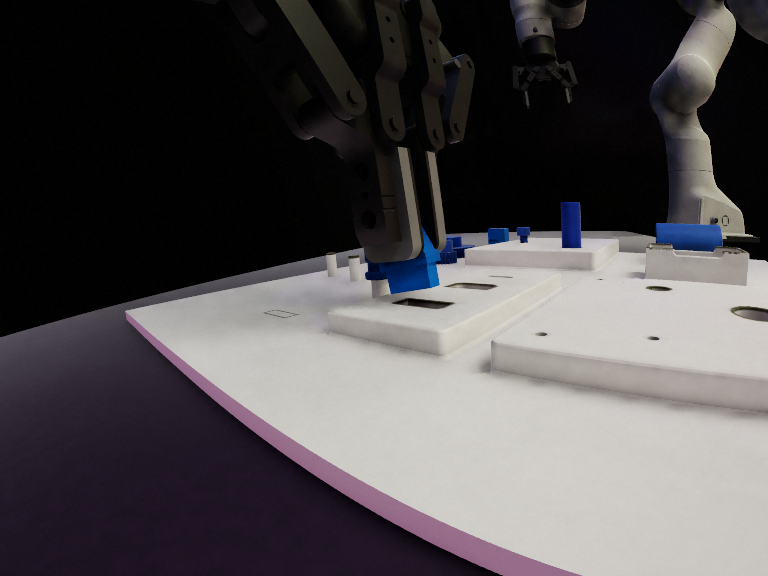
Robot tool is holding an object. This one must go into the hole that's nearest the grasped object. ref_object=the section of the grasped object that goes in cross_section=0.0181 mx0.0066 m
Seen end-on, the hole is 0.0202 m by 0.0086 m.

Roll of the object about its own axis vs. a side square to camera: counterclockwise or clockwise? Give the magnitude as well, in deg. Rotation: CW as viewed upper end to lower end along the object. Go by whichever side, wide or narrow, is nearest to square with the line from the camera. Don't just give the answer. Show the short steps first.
Across its lower end, its midline runs from (395, 292) to (435, 286)
Square to the camera, that would run from (390, 294) to (438, 285)
So it's rolled about 33° clockwise
=> clockwise, 33°
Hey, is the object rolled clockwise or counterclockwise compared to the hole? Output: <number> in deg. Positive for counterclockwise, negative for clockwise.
6
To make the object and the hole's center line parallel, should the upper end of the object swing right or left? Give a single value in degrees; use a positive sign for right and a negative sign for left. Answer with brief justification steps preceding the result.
Lower end at (414, 289)
10 mm back along its center line: (409, 263)
If it were straight, that would be at (413, 262)
The difference has a component of 3.9 px left
At about 2.75 px/mm, that's 3.9 / 2.75 = 1.4 mm
Its upper end leans asin(1.4 / 10) = 8° that way, so its lower end points right
=> 8
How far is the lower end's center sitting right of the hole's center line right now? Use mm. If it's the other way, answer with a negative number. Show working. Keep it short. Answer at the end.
Lower end at (414, 289), hole at (422, 303)
Gap along the axis ≈ 4.8 mm
Pushed straight in, it lands at (415, 302)
Its miss has a component of 6.7 px left
Scale that way ≈ 2.73 px/mm
Offset = 6.7 / 2.73 = 2.5 mm
=> -2.5
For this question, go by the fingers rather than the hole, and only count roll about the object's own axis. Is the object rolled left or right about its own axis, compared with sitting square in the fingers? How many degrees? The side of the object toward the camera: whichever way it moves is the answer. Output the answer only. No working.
right, 4°
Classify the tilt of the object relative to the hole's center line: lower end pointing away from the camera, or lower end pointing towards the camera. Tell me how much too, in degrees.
towards, 6°
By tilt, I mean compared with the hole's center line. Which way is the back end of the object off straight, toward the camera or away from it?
Away from the camera, by 6°.
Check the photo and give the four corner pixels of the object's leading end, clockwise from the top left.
(390, 294), (400, 291), (440, 285), (431, 288)
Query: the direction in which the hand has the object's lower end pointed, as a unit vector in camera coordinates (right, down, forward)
[0.20, 0.98, 0.05]
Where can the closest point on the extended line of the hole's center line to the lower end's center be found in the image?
(421, 290)
